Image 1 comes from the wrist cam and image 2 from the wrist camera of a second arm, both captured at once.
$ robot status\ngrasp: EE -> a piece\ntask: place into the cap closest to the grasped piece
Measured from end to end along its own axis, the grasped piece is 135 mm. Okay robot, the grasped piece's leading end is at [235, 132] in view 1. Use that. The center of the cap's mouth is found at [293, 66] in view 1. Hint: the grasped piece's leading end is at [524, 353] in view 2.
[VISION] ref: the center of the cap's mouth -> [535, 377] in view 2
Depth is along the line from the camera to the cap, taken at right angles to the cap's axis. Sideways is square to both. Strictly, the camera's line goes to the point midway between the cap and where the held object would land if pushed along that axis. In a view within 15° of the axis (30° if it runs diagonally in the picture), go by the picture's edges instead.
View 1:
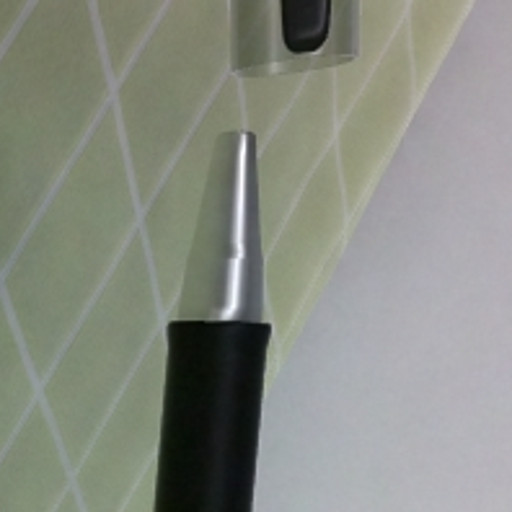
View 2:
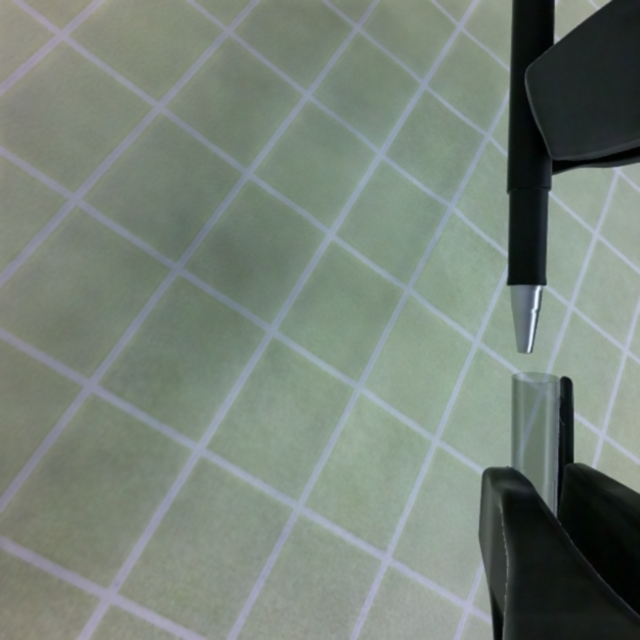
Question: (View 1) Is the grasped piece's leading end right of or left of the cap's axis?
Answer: Left

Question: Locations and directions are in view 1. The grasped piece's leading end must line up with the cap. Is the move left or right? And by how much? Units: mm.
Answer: Right, 4.5 mm

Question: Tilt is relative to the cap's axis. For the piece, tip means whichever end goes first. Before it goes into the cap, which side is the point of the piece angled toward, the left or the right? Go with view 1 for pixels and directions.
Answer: It's angled toward the right.

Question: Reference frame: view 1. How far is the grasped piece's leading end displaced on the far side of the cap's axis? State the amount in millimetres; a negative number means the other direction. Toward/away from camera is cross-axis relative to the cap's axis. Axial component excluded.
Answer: 0.1

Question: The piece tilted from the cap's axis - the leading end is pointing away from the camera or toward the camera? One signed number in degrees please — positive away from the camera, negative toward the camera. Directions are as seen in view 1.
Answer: 3.5

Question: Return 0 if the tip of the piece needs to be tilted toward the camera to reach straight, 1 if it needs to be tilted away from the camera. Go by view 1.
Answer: 0

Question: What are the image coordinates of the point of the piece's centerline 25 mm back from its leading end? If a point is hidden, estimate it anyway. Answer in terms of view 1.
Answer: [208, 435]

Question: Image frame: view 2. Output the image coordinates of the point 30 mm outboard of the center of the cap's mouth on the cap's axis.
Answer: [537, 240]

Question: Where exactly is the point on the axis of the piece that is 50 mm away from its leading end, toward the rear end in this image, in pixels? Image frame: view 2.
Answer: [530, 132]

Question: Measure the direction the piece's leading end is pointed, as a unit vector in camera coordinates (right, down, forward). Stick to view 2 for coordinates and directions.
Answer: [-0.01, 1.00, 0.03]

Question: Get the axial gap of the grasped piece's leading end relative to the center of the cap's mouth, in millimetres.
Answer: 4.6 mm

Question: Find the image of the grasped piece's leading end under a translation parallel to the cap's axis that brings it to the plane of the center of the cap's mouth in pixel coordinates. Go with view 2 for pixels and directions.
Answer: [524, 372]

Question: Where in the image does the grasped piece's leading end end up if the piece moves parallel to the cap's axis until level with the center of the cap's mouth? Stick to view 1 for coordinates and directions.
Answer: [235, 74]
